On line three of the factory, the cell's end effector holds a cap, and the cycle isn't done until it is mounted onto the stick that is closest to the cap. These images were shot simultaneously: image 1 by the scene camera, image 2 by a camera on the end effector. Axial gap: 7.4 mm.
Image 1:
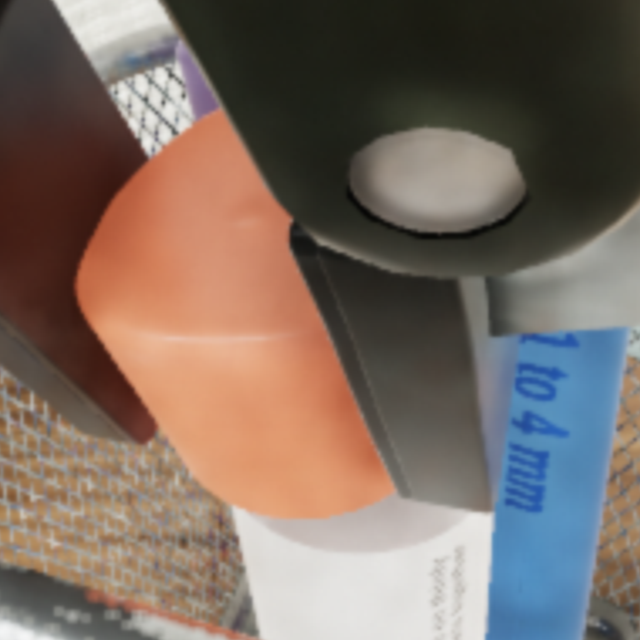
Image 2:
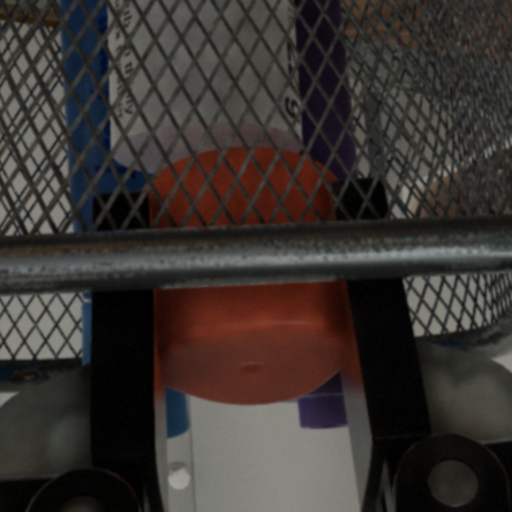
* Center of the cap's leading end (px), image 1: (305, 385)
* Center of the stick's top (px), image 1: (353, 445)
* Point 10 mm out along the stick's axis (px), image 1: (347, 369)
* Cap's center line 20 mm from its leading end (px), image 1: (258, 249)
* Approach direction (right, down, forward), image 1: [0.21, 0.79, 0.58]
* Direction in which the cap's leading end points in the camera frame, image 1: [0.33, 0.58, 0.75]
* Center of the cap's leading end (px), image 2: (240, 202)
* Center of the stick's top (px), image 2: (207, 152)
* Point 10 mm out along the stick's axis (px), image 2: (210, 222)
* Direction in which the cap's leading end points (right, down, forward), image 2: [-0.08, -0.87, 0.49]
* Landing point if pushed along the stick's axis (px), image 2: (238, 150)
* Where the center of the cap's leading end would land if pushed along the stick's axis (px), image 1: (312, 439)

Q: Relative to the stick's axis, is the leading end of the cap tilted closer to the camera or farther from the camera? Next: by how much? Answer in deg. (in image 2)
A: Farther, 17°

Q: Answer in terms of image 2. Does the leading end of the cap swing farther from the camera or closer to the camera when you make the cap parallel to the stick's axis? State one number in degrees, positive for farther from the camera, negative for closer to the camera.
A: -17

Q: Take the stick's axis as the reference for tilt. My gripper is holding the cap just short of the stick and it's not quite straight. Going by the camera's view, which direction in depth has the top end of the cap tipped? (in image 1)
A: Toward the camera

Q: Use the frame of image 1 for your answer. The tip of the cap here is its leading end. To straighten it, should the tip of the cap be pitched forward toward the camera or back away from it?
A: The tip should be pitched forward toward the camera.
